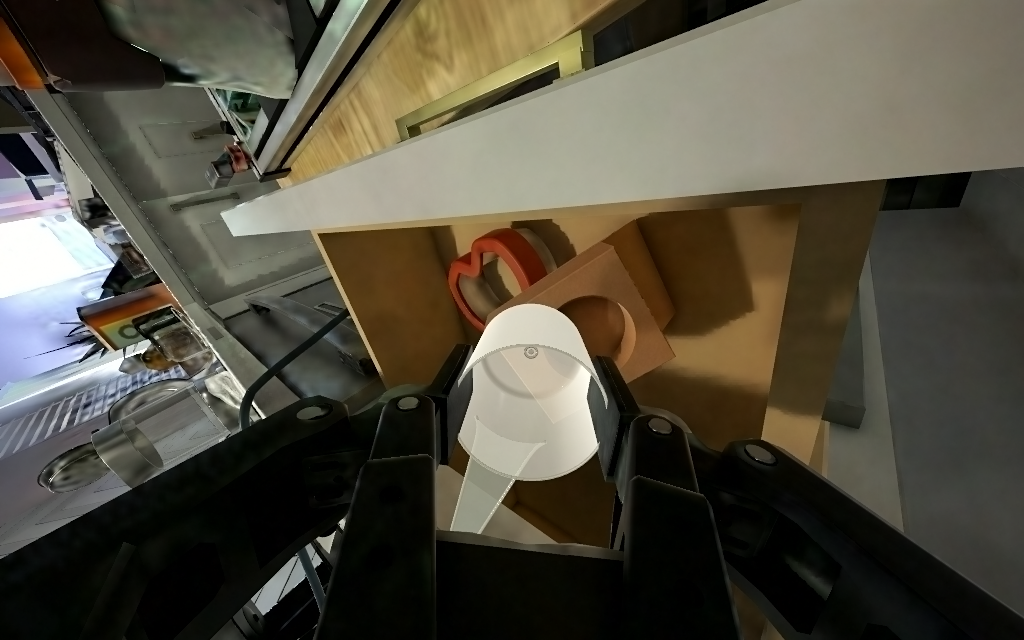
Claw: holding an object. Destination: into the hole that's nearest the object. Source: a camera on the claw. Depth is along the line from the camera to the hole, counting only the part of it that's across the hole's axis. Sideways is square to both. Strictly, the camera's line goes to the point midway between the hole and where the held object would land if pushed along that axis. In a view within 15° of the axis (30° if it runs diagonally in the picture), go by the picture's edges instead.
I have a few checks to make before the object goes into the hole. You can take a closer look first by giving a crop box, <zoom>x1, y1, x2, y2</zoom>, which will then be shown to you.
<zoom>330, 120, 730, 520</zoom>
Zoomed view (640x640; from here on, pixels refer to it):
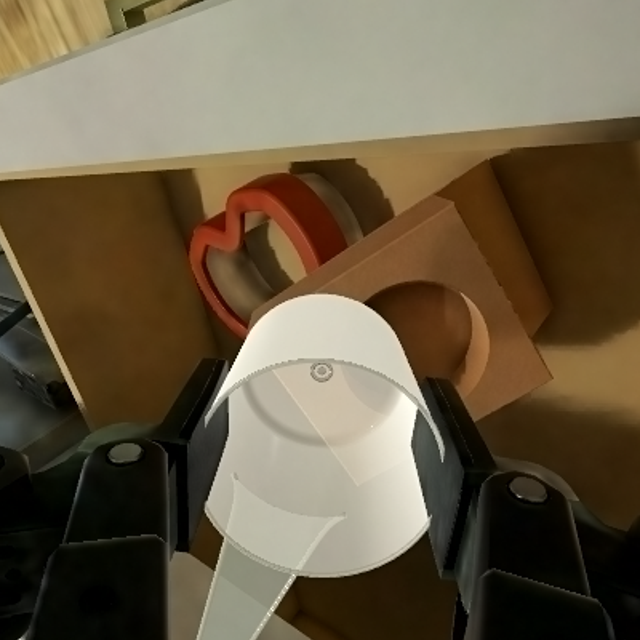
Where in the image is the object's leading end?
(321, 370)
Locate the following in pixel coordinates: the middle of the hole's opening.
(414, 352)
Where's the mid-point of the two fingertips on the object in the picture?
(320, 402)
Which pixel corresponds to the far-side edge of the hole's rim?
(434, 415)
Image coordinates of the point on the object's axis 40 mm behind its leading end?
(318, 450)
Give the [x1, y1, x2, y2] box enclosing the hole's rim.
[339, 280, 489, 418]
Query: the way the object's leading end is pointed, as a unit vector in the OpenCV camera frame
[0.07, -0.31, 0.95]
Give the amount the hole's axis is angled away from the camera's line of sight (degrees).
25°
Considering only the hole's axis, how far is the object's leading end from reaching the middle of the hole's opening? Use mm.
23.9 mm
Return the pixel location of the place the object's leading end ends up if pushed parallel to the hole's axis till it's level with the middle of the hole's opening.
(318, 340)
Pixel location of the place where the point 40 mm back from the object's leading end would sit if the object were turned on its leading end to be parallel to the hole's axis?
(330, 450)
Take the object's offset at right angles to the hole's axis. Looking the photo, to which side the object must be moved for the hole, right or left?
Right
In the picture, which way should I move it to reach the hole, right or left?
right
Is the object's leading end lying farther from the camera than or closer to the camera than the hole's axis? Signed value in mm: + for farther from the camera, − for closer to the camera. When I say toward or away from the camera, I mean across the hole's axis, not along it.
-14.6
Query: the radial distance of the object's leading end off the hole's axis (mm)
30.8 mm
